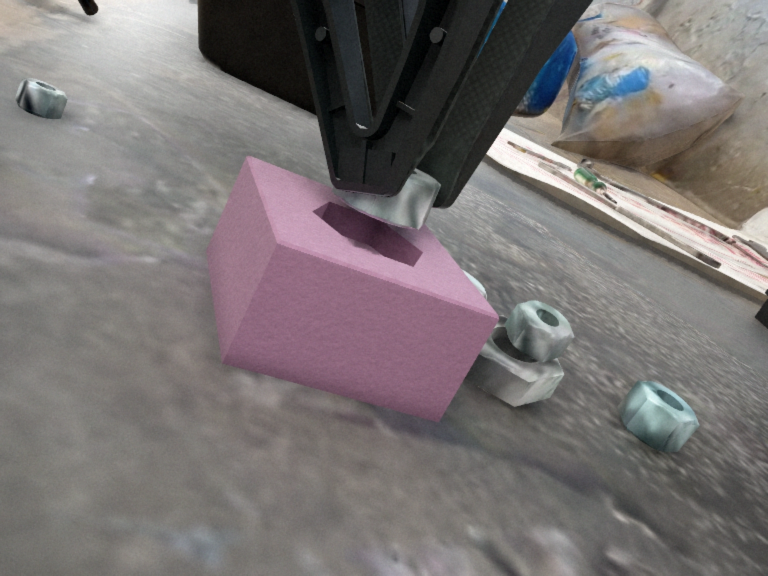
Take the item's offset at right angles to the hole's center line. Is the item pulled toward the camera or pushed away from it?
pushed

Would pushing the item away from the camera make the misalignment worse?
Yes

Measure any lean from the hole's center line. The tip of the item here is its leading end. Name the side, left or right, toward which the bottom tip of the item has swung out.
right

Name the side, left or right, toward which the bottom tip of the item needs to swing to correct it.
left

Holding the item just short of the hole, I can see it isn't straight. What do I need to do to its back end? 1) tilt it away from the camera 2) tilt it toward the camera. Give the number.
2
